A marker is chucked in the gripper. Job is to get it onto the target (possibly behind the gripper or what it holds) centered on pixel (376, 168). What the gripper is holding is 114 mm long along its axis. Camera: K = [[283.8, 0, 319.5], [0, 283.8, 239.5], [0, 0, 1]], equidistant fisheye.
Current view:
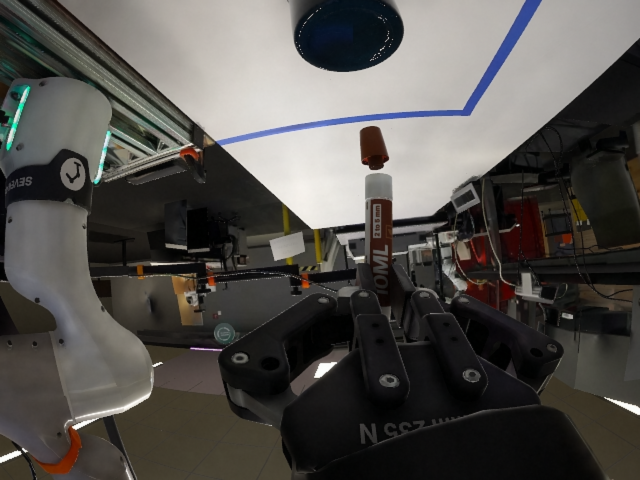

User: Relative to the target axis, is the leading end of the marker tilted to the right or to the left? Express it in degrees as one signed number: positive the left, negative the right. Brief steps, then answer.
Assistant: Leading end at (378, 177)
50 mm back along its center line: (378, 254)
If it were straight, that would be at (389, 254)
The difference has a component of 10.9 px to the left
At about 1.6 px/mm, that's 10.9 / 1.6 = 6.8 mm
Its rear end leans asin(6.8 / 50) = 8° that way, so its leading end points to the right
Final answer: -8
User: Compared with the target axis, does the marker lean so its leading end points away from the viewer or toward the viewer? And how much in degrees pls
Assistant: 3° away
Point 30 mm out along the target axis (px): (383, 212)
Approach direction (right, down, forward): [-0.10, -0.99, 0.12]
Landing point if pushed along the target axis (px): (376, 167)
